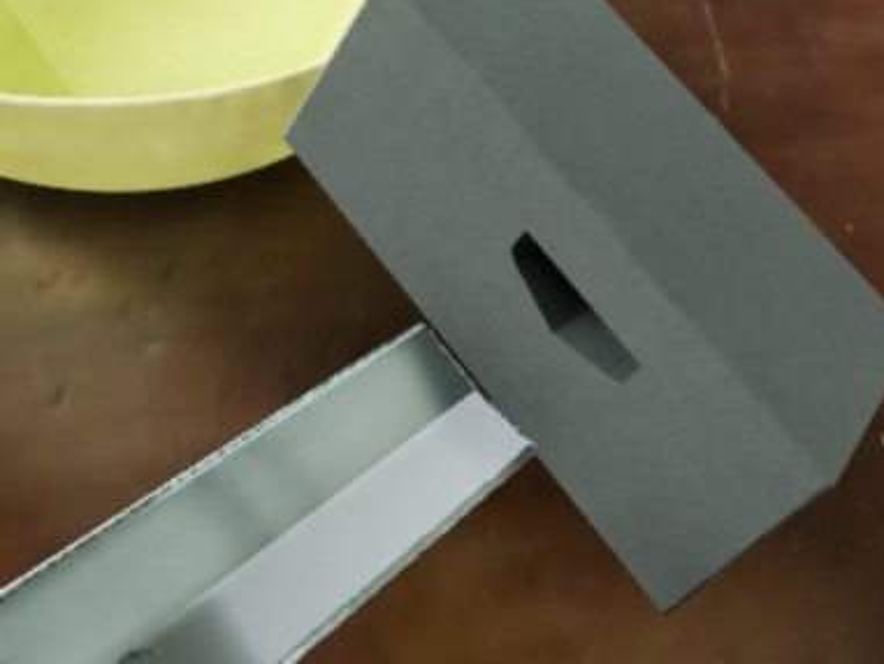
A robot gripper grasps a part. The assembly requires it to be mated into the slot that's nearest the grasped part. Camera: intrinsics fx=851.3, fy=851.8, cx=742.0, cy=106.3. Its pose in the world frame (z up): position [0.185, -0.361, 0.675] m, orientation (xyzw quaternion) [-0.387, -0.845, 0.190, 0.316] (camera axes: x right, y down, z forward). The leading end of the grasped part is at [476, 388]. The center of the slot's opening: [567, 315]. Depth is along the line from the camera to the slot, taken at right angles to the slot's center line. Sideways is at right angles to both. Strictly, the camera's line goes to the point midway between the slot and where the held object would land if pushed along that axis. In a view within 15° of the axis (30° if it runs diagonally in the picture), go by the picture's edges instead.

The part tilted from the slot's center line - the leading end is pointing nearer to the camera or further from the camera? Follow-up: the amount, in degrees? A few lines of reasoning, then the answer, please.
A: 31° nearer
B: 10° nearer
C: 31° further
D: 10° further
If it were straight, the part would be seen about 48° from end-on
It's seen about 38° from end-on
Its tail end leans 48 - 38 = 10° nearer to the camera, so its leading end points further from the camera
Final answer: D
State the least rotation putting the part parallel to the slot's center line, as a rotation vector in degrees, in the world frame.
[4, 9, -4]
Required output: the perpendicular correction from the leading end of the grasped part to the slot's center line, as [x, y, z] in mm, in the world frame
[-1.3, -0.6, 2.5]
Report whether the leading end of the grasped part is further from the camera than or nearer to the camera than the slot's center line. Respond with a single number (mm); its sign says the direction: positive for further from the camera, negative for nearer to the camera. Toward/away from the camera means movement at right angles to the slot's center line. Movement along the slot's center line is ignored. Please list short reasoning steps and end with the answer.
Leading end at [476, 388], slot at [567, 315]
Gap along the axis ≈ 14.7 mm
Pushed straight in, it lands at [560, 333]
Its miss has a component of 16.2 px further from the camera
Scale that way ≈ 6.47 px/mm
Offset = 16.2 / 6.47 = 2.5 mm
Final answer: 2.5
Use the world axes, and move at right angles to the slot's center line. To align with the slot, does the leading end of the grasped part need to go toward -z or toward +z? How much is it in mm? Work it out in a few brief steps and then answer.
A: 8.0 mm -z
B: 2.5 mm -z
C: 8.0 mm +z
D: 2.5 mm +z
Move toward the bottom of the picture ≈ -1.3 mm, along [0.25, 0.95, -0.19]
Move further from the camera ≈ -2.5 mm, along [0.37, -0.28, -0.89]
z: -1.3 × -0.19 + -2.5 × -0.89 = 2.5 mm
Final answer: D
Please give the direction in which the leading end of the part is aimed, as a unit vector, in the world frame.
[-0.82, 0.05, -0.57]
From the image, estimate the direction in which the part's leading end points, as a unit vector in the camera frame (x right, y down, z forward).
[0.23, -0.09, 0.97]
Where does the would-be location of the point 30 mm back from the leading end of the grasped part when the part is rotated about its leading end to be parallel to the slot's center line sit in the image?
[196, 571]
